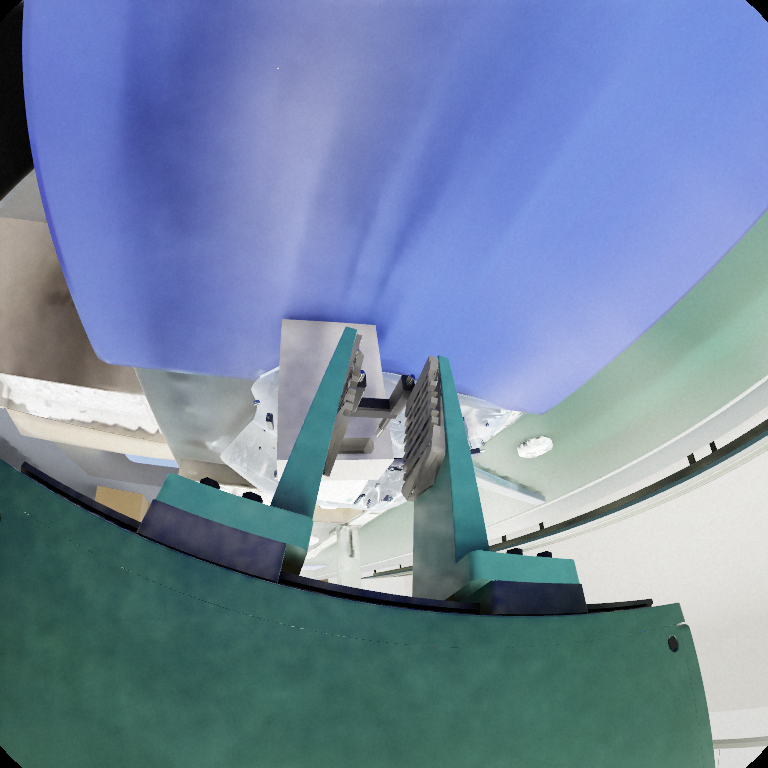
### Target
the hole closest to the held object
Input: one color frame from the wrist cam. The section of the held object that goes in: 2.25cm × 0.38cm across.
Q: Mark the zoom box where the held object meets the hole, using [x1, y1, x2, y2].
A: [300, 330, 430, 460]
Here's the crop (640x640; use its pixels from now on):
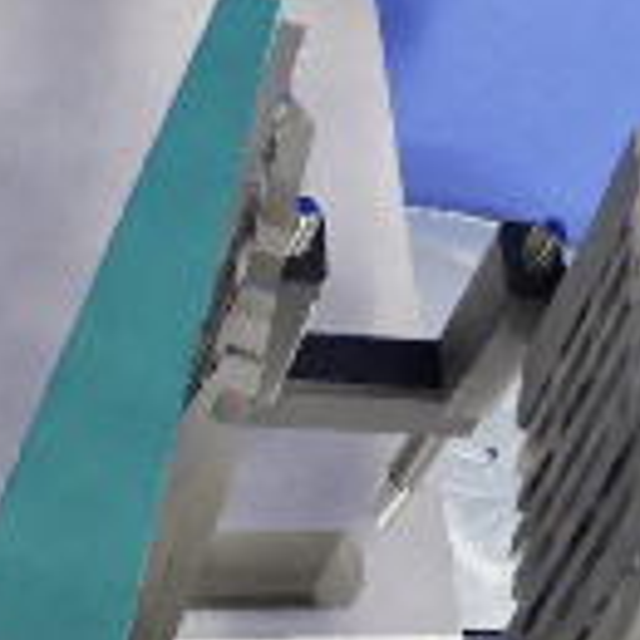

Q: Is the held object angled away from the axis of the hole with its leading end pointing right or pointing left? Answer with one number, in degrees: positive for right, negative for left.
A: -0.5

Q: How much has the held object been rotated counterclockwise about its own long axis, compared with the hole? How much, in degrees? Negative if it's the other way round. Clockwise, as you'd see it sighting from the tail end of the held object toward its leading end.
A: -2.0

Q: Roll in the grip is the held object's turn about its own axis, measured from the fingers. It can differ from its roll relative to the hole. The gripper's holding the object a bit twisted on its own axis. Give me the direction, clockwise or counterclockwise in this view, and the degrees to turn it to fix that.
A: Clockwise, 14.2°

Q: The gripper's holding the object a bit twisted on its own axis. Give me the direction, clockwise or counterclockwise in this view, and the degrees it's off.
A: Counterclockwise, 14.2°

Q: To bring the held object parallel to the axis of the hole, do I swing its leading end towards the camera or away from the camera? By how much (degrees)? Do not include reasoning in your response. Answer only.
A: Away, 1.5°
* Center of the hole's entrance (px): (233, 569)
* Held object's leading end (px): (287, 511)
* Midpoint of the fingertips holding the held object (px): (430, 201)
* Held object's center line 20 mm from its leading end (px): (337, 410)
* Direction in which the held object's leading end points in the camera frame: [-0.27, 0.54, 0.80]
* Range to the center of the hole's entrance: 18.5 cm
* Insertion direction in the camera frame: [-0.25, 0.53, 0.81]
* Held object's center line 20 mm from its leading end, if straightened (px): (333, 414)
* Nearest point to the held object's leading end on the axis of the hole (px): (262, 503)
